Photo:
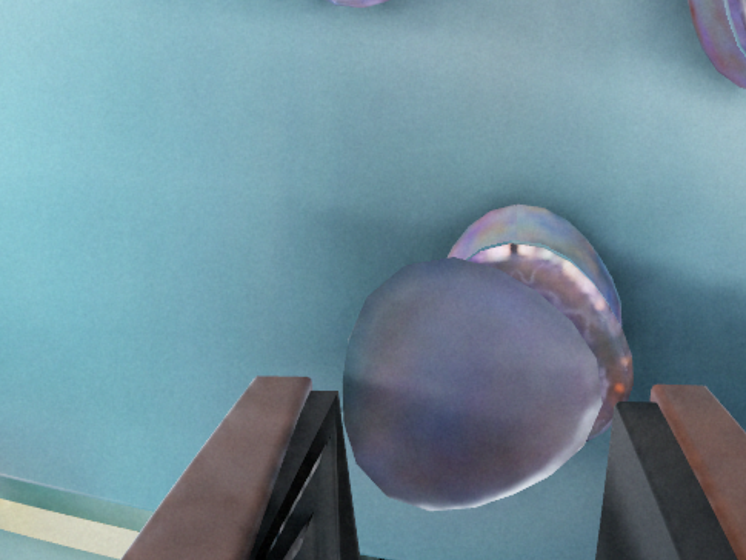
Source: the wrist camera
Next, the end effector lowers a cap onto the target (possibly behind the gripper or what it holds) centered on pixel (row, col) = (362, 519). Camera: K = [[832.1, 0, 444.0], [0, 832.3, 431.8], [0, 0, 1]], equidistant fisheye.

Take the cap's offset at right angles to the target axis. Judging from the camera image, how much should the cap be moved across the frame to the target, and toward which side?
4.4 mm toward the right
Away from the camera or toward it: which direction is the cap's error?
Toward the camera.
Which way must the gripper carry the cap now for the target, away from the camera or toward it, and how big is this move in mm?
Away from the camera, 4.9 mm.
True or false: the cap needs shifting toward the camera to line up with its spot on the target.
False
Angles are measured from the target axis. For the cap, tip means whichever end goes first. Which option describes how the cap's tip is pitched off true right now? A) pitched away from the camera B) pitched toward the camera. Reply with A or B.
A
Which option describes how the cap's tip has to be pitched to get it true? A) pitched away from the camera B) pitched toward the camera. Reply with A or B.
B
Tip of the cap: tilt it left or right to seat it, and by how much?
Right by 5°
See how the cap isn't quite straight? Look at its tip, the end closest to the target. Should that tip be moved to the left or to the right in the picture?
Right
